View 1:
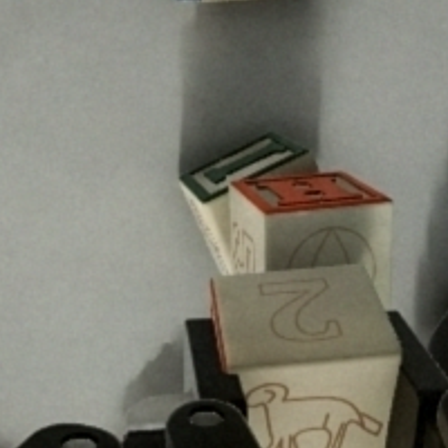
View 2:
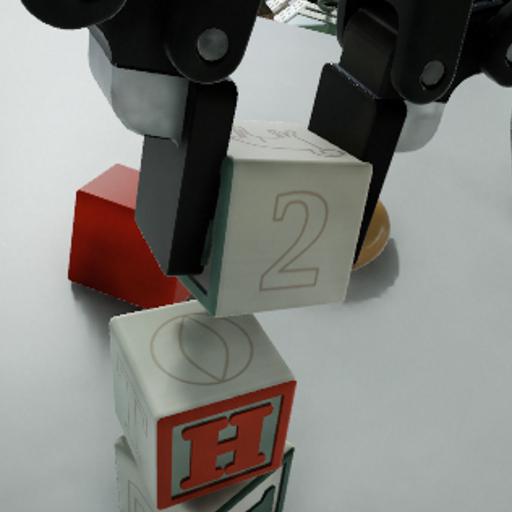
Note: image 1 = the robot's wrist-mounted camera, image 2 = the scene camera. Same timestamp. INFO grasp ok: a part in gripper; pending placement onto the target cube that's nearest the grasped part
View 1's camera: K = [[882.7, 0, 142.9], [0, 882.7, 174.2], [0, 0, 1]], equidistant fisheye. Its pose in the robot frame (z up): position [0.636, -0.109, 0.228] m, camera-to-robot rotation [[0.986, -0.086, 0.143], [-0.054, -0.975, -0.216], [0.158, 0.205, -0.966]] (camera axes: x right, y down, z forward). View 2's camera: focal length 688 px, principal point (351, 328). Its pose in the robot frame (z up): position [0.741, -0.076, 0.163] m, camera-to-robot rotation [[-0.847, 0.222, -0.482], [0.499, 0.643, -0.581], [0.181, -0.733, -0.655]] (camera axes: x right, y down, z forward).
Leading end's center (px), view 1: (286, 330)
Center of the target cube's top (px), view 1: (331, 275)
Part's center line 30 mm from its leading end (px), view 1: (313, 424)
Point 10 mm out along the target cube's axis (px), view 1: (348, 290)
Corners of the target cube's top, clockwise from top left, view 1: (263, 211), (396, 198), (392, 332), (265, 350)
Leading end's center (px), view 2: (249, 280)
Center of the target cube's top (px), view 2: (202, 347)
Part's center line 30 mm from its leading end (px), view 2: (269, 140)
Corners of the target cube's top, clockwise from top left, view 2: (107, 315), (239, 287), (300, 379), (156, 421)
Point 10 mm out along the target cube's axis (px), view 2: (204, 310)
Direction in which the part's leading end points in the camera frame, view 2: [-0.20, 0.87, 0.45]
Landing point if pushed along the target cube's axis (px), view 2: (245, 311)
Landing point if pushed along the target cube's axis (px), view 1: (273, 314)

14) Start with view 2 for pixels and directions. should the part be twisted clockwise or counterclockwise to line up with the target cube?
clockwise

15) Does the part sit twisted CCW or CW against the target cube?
It sits twisted 2° CCW.

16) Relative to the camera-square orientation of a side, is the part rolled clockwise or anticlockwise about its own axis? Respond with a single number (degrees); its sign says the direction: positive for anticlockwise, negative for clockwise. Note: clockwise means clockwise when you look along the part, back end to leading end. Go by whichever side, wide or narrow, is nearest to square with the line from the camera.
31

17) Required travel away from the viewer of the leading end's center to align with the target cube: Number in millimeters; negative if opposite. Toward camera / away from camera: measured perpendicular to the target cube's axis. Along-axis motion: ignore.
-12.3

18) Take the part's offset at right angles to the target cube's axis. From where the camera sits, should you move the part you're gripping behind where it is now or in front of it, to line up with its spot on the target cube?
In front

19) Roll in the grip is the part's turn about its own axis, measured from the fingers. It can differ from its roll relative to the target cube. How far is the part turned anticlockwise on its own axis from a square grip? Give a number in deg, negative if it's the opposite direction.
3

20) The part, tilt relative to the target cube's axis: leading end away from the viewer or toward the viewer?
Toward

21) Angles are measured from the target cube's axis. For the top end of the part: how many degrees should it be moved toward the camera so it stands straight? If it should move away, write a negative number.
+14°
